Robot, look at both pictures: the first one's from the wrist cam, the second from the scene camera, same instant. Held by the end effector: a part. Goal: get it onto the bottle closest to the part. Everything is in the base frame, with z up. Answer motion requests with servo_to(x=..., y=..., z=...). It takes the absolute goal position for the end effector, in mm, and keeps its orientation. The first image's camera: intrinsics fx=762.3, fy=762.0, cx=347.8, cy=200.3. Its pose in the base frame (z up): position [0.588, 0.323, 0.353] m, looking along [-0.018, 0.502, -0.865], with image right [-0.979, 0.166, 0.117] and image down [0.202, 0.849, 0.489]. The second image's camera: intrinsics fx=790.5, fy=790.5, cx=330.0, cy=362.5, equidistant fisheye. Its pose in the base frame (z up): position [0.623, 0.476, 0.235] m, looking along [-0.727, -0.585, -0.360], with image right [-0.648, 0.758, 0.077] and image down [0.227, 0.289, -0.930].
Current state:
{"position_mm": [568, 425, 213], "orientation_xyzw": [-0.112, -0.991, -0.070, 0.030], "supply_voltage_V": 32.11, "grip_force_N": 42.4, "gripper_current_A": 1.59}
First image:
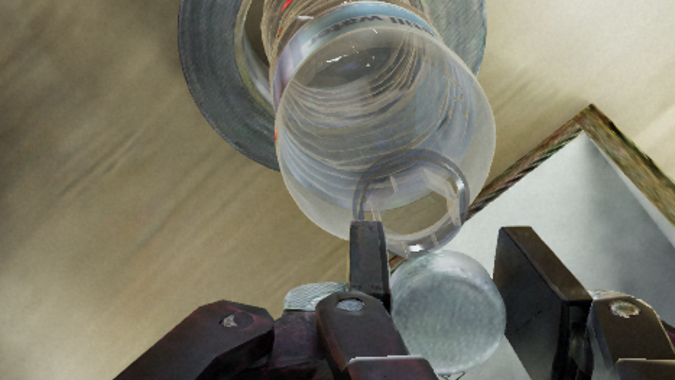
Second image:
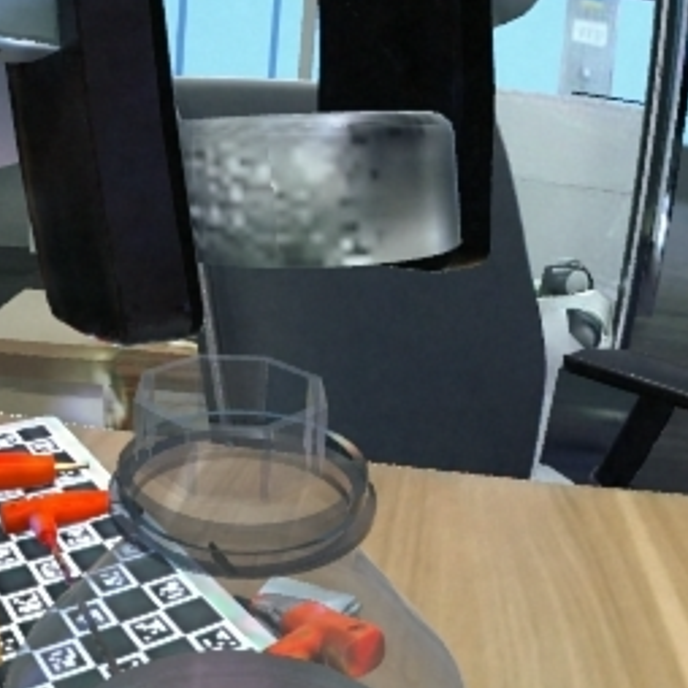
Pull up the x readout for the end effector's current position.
568
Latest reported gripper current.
1.59 A
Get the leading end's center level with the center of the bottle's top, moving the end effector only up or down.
servo_to(x=568, y=425, z=195)
